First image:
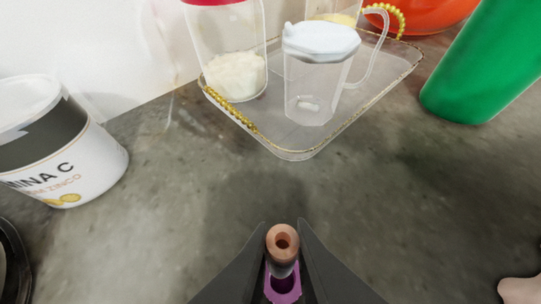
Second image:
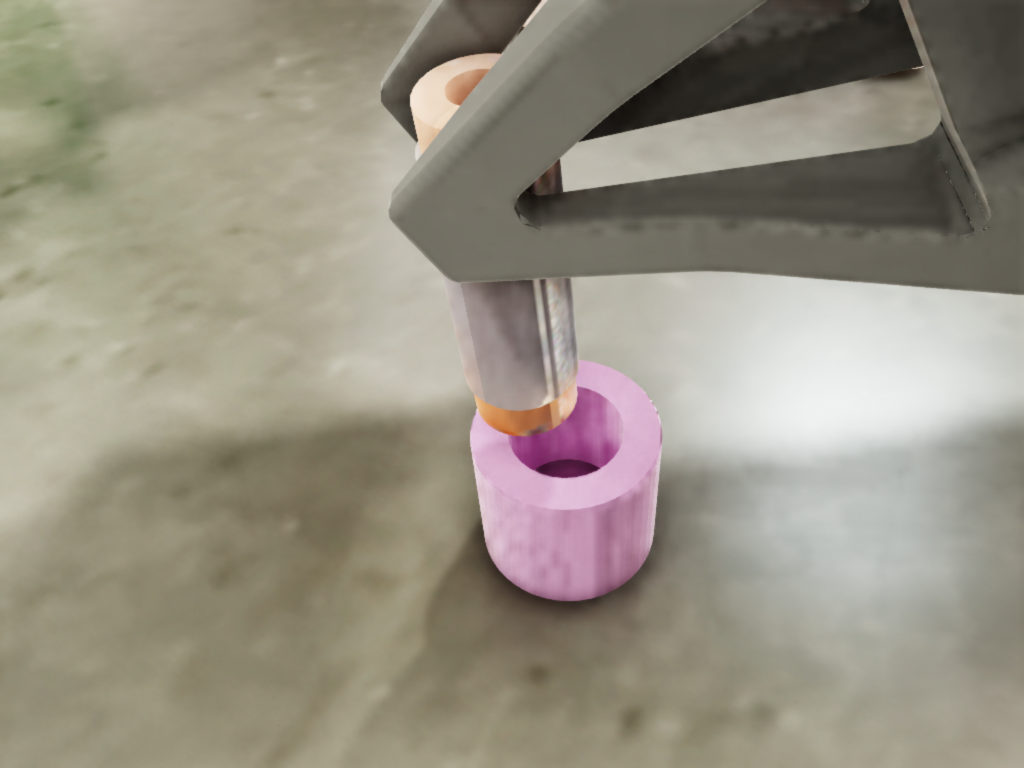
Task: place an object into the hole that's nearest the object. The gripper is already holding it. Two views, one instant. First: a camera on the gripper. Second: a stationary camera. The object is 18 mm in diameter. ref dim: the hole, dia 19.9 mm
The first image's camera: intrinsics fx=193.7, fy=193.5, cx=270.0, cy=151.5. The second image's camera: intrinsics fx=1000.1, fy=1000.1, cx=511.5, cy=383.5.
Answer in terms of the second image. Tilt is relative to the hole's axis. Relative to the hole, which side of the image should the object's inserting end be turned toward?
Left
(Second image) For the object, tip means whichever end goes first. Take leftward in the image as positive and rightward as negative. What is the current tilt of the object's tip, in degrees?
-3°
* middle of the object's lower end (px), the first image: [280, 265]
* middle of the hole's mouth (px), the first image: [282, 277]
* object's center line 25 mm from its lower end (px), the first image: [281, 256]
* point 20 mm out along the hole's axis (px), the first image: [282, 274]
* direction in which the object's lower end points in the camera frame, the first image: [0.02, 0.66, 0.75]
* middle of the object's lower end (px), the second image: [526, 397]
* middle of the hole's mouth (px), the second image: [565, 430]
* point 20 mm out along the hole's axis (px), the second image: [563, 352]
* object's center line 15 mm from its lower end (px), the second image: [516, 334]
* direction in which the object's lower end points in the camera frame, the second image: [0.11, 0.65, 0.75]
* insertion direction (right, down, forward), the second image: [0.06, 0.64, 0.76]
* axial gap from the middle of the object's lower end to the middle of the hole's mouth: 0.0112 m
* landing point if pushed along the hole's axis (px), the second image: [530, 439]
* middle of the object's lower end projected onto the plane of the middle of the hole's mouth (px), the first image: [280, 267]
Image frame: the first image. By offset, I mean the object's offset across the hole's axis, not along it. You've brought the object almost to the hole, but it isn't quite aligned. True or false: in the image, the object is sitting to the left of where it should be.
True
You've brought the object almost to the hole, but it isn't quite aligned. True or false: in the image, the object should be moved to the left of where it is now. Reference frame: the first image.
False
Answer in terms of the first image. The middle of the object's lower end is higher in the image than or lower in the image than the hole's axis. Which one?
higher
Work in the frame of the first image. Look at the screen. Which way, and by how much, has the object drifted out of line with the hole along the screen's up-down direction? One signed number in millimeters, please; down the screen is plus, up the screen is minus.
-6.2 mm
